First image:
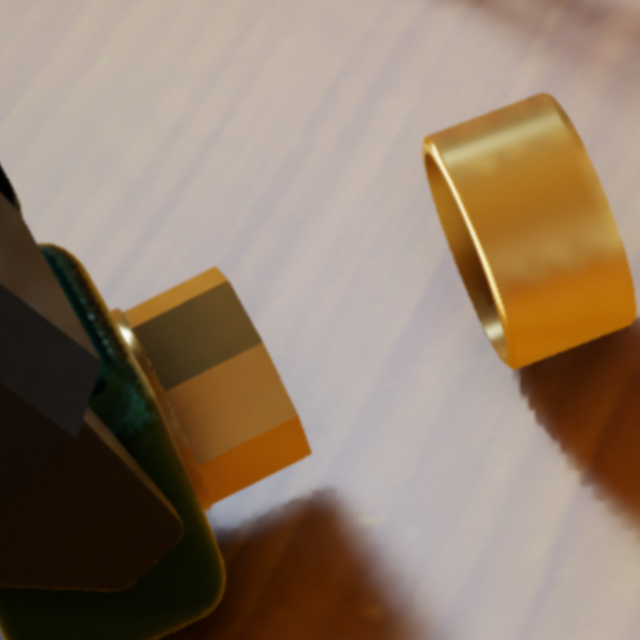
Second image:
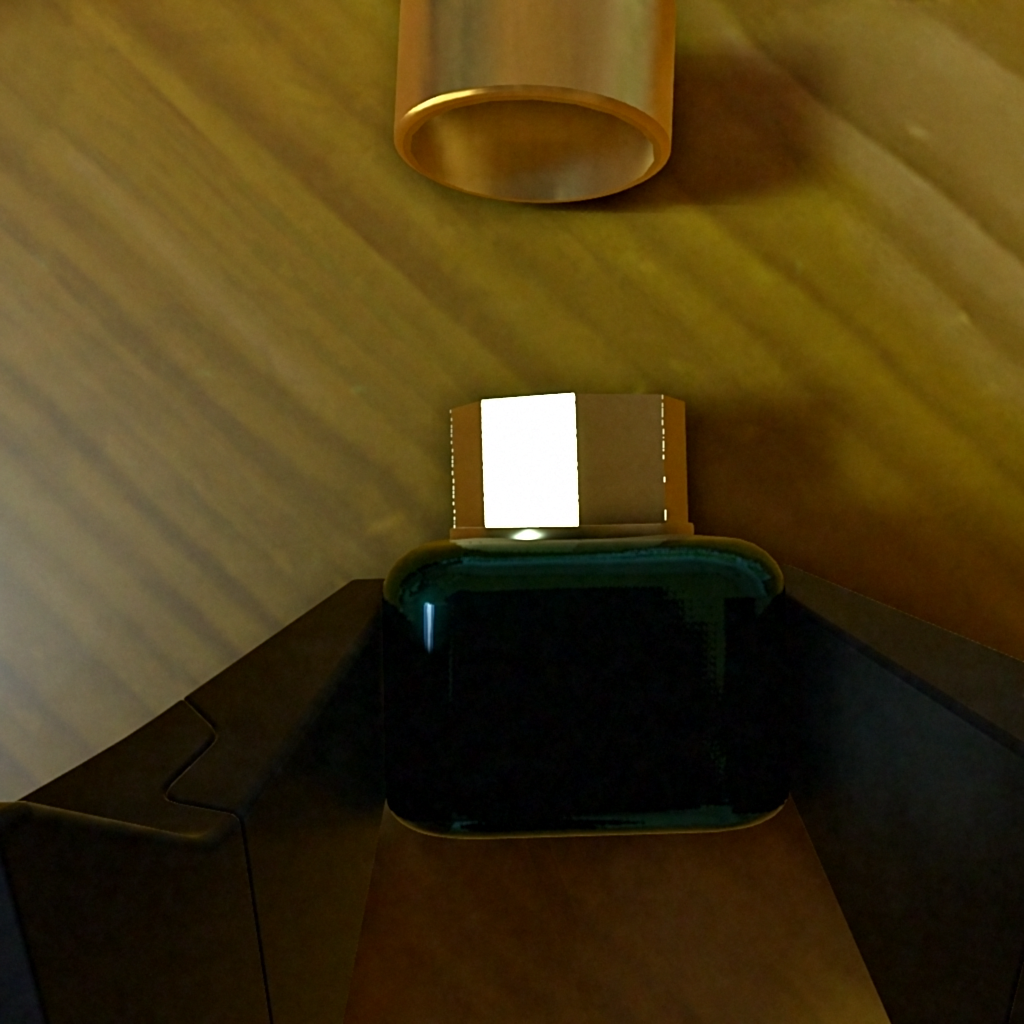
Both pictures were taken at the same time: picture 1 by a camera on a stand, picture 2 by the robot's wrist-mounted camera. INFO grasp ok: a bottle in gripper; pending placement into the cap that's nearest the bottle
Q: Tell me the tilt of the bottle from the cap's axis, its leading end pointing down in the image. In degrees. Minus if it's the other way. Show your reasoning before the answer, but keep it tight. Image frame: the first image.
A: Leading end at (266,358)
10 mm back along its center line: (190,394)
If it were straight, that would be at (188,388)
The difference has a component of 5.9 px down in the image
At about 8.36 px/mm, that's 5.9 / 8.36 = 0.7 mm
Its back end leans asin(0.7 / 10) = 4° that way, so its leading end points up in the image
Final answer: -4
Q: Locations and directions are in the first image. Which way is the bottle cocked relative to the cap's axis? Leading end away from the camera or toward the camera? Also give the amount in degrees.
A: away, 2°
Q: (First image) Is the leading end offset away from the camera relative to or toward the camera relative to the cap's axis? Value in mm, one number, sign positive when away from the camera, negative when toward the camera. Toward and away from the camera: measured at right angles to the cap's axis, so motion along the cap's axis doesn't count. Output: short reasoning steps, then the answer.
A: The first image: leading end at (266,358), cap at (465,254)
The second image: leading end at (567,402), cap at (531,155)
Let g be the gap along the axis, d the offset away from the first image's camera, and s the offset downward in the first image
s ≈ 3.1 mm
In the first image it looks 26.7 mm out along the axis: 0.99 g + 0.11 d = 26.7
In the second image it looks 5.1 mm across the axis (right is positive): -0.8 d + 0.6 s = 5.1
Solving: g = 27.4 mm, d = -4.0 mm
Final answer: -4.0
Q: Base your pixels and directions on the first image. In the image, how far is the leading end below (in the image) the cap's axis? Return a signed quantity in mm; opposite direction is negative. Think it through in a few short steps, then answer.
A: Leading end at (266,358), cap at (465,254)
Gap along the axis ≈ 27.3 mm
Pushed straight in, it lands at (477,277)
Its miss has a component of 25.7 px down in the image
Scale that way ≈ 8.23 px/mm
Offset = 25.7 / 8.23 = 3.1 mm
Final answer: 3.1
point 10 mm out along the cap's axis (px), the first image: (388,284)
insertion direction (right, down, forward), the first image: [0.93, -0.36, 0.13]
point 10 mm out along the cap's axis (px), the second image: (527,244)
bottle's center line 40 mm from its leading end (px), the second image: (575,768)
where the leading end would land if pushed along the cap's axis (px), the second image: (577,158)
